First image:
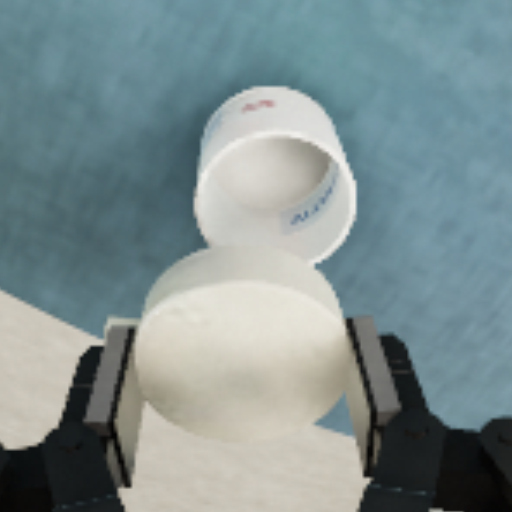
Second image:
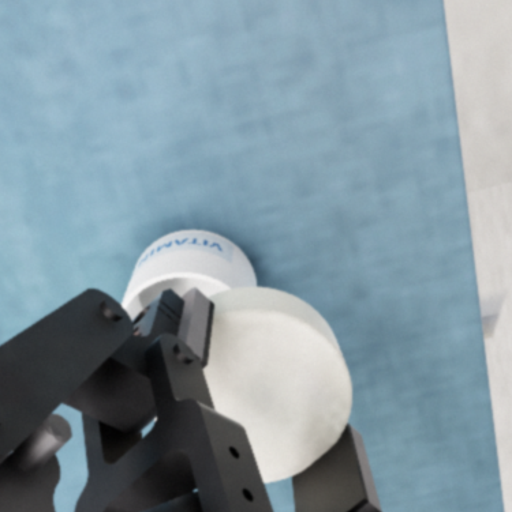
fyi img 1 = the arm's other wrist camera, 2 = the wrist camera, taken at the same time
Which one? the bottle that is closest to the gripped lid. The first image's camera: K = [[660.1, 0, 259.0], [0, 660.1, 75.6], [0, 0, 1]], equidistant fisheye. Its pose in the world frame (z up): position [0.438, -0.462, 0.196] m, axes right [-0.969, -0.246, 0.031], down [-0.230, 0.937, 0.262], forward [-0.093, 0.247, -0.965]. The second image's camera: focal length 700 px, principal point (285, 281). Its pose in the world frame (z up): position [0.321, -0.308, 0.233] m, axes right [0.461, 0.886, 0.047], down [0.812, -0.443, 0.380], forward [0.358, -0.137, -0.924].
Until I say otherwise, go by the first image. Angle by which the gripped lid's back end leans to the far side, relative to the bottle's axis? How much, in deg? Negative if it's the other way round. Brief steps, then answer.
Leading end at (241, 326)
10 mm back along its center line: (242, 349)
If it were straight, that would be at (242, 348)
The difference has a component of 0.6 px to the far side
At about 2.97 px/mm, that's 0.6 / 2.97 = 0.2 mm
Its back end leans asin(0.2 / 10) = 1° that way, so its leading end points to the near side
=> 1
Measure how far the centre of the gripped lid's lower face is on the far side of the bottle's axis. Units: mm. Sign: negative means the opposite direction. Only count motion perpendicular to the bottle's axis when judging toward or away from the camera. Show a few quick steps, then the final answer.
The first image: leading end at (241, 326), bottle at (276, 206)
The second image: leading end at (251, 369), bottle at (185, 338)
Let g be the gap along the axis, d the offset away from the first image's camera, and s the offset to the right in the first image
s ≈ -11.8 mm
In the first image it looks 31.4 mm out along the axis: 0.45 g + 0.89 d + 0.06 s = 31.4
In the second image it looks 5.6 mm out along the axis: 0.46 g - 0.75 d - 0.48 s = 5.6
Solving: g = 32.2 mm, d = 19.8 mm
=> 19.8
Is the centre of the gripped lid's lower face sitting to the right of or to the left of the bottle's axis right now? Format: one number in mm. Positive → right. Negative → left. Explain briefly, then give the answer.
Leading end at (241, 326), bottle at (276, 206)
Gap along the axis ≈ 32.1 mm
Pushed straight on, it lands at (241, 264)
Its miss has a component of 38.8 px left
Scale that way ≈ 3.29 px/mm
Offset = 38.8 / 3.29 = 11.8 mm
=> -11.8
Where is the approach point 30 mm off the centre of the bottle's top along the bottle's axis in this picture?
(282, 257)
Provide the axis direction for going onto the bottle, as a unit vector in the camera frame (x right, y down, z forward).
[-0.03, -0.26, 0.96]
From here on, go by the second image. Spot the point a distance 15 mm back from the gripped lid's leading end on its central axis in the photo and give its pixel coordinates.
(252, 395)
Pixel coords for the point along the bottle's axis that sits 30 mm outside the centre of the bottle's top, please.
(177, 383)
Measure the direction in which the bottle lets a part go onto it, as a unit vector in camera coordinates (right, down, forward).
[-0.05, -0.38, 0.92]
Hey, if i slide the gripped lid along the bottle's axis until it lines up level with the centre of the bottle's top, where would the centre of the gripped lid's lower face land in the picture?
(251, 322)
